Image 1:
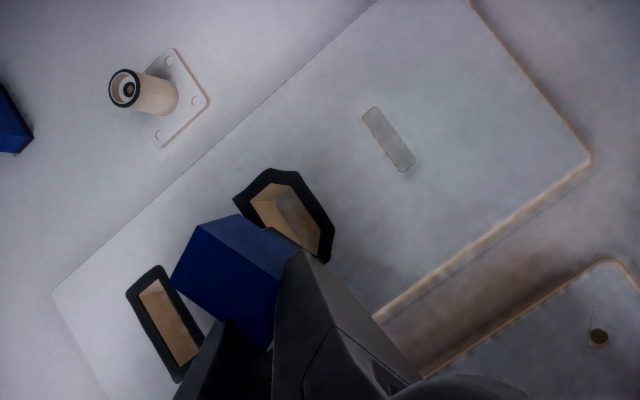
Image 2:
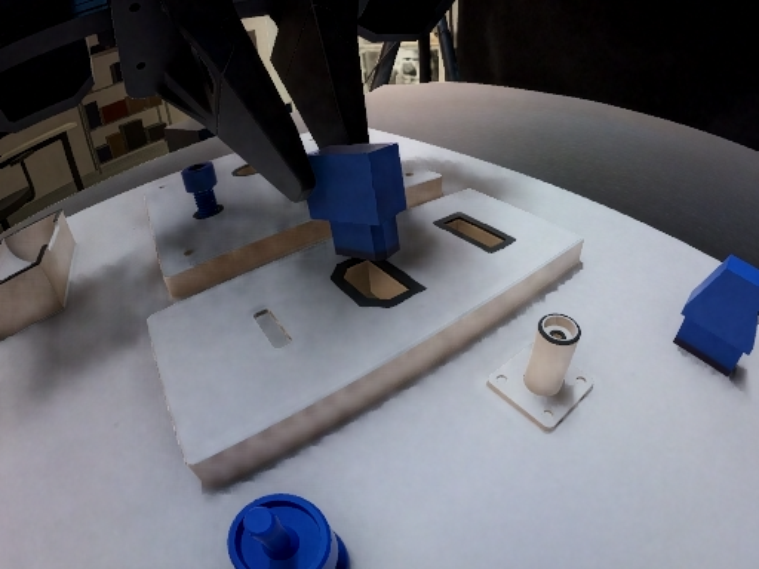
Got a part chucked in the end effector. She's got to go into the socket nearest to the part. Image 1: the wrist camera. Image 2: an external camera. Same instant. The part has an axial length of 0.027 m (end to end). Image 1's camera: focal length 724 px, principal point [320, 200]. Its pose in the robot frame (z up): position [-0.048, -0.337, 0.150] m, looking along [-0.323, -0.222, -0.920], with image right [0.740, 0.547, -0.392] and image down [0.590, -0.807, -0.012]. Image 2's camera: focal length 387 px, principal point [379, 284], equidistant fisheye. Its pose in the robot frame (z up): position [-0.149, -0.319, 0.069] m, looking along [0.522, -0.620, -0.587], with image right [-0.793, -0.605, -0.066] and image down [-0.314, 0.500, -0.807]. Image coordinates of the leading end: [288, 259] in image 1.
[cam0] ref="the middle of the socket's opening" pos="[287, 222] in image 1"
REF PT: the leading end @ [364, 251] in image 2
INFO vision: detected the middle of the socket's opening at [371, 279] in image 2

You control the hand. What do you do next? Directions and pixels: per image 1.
Swing the part's tail end 7 deg up in the image and 4 deg farther from the camera, pivoting on its leading end. Shift the part 8 mm up in the image and 1 mm farther from the camera. Then guide it straight in.
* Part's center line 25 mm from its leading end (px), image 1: [234, 286]
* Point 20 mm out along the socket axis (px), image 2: [364, 204]
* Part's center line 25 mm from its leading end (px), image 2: [348, 155]
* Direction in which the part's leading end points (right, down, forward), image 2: [0.14, 0.86, 0.48]
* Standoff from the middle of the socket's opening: 4 mm
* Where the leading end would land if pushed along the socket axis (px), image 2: [365, 262]
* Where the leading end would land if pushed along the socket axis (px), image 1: [295, 258]
